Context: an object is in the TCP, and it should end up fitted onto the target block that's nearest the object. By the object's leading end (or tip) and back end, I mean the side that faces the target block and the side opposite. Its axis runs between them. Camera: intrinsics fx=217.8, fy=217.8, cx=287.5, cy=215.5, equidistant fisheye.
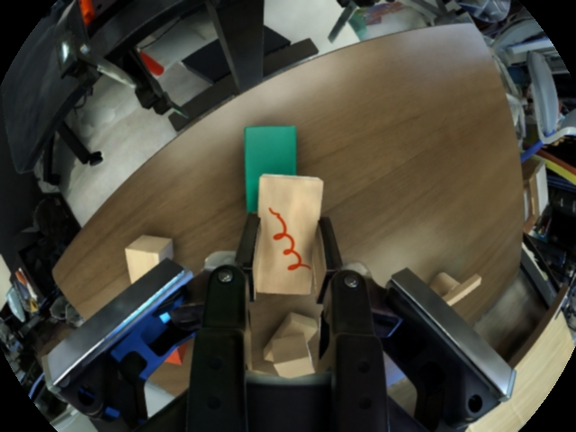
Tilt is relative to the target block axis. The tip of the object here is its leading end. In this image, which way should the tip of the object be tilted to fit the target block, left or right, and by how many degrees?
Left, 5.3 degrees
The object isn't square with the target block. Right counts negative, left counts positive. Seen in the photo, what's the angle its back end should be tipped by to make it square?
-5.3°
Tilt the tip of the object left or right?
Left
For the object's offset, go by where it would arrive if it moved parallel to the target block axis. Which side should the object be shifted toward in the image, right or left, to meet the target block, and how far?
Left, 7.1 mm
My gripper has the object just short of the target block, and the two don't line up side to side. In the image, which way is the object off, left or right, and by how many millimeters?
Right, 7.1 mm
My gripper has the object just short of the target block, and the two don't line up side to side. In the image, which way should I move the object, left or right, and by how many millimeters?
Left, 7.1 mm
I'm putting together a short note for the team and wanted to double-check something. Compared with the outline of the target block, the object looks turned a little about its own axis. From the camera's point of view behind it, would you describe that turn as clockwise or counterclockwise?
Clockwise
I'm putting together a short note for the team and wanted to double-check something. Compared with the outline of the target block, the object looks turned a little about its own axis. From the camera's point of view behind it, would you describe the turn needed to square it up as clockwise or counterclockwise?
Counterclockwise
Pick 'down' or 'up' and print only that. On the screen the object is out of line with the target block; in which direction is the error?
down
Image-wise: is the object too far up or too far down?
Too far down
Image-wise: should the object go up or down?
Up
